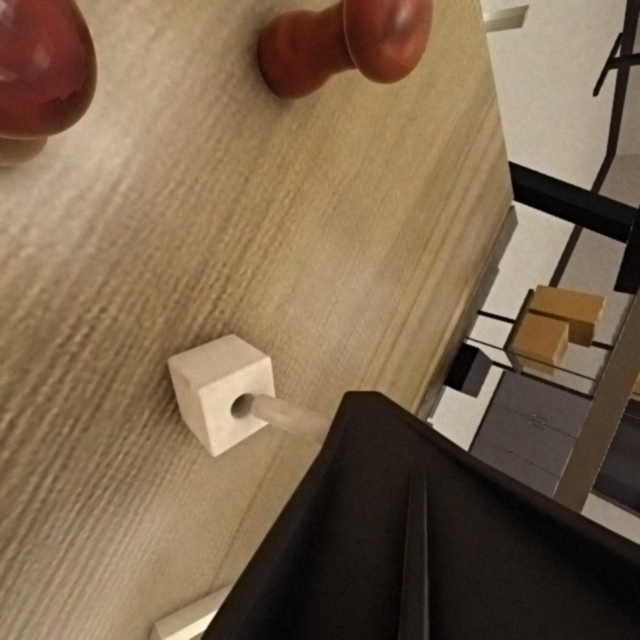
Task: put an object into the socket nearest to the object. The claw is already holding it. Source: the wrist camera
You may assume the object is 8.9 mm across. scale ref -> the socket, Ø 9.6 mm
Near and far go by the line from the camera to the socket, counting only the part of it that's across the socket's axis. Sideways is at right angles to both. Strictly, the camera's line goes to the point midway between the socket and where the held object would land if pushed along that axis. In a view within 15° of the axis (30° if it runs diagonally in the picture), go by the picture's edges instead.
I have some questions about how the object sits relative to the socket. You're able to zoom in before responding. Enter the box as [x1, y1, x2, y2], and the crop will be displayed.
[180, 340, 330, 490]
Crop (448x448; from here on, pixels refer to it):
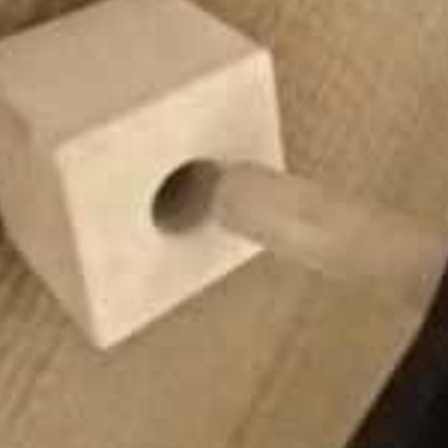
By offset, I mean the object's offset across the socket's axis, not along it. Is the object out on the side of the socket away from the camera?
Yes
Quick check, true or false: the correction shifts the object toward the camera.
True
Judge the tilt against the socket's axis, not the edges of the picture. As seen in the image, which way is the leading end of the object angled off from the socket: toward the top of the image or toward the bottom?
bottom
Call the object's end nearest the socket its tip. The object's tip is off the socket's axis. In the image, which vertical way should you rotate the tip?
Up
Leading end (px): [237, 195]
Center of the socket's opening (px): [191, 199]
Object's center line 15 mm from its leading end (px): [325, 229]
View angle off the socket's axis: 45 deg
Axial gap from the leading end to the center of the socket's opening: 1 mm
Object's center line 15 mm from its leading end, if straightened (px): [311, 256]
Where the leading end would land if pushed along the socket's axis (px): [231, 190]
